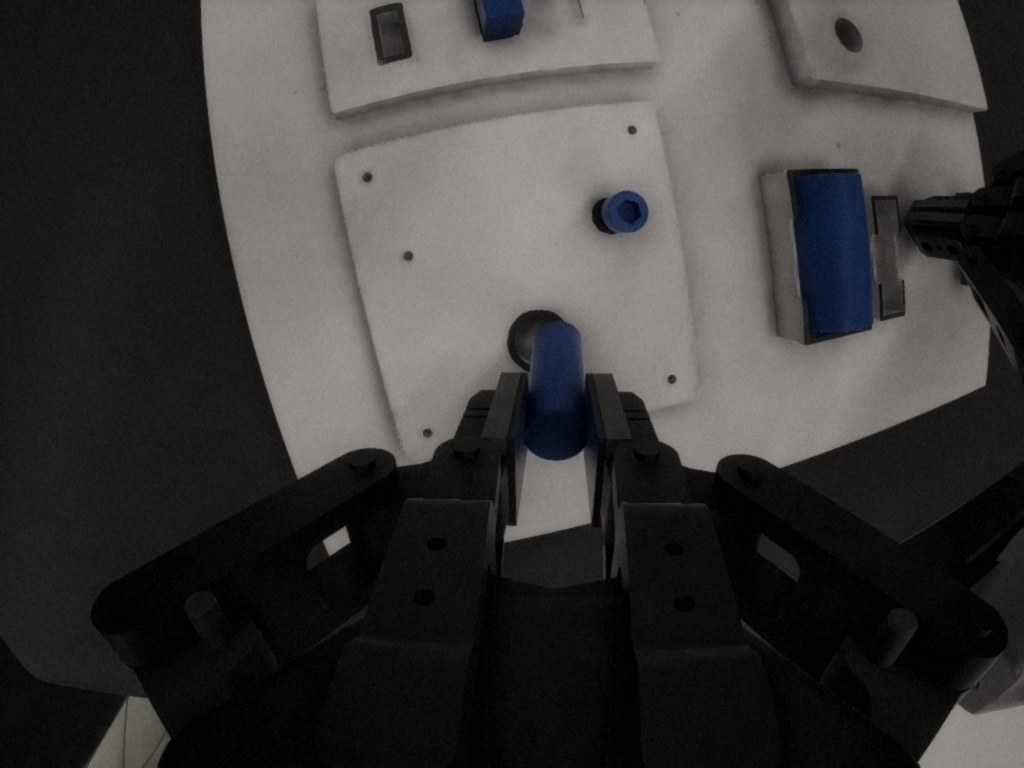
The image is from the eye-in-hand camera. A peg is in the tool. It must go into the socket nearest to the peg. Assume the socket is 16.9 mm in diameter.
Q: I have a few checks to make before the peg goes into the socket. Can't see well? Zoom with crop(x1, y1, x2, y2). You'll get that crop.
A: crop(460, 270, 640, 450)
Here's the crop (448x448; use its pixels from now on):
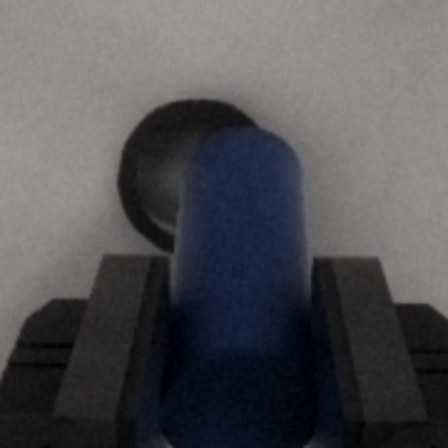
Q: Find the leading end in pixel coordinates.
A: (242, 179)
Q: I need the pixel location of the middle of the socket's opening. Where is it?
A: (198, 179)
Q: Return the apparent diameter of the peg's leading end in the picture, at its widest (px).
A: 121
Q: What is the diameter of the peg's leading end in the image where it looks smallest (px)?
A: 107
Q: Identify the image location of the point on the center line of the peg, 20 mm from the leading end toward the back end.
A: (241, 257)
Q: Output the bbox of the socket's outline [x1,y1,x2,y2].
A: [135, 118, 259, 240]
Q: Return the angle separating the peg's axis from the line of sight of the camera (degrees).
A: 27
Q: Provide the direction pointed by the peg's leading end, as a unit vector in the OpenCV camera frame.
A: [0.09, -0.54, 0.84]
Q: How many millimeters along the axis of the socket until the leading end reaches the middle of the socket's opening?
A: Hard to tell when looking along the axis: roughly 0 to 8 mm. A side view would help.
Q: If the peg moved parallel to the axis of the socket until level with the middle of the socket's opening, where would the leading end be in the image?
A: (237, 174)
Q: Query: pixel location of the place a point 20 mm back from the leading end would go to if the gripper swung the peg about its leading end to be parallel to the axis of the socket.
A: (272, 210)
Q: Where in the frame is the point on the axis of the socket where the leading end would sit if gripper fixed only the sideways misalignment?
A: (203, 184)
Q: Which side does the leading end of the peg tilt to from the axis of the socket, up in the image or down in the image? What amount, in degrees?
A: 17° up
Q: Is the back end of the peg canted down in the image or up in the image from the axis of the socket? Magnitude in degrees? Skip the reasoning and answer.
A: 17° down
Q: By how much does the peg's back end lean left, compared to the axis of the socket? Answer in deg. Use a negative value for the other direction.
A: 10
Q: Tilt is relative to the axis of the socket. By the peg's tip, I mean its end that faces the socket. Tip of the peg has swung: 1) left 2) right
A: 2
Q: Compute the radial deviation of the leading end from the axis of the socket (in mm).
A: 5
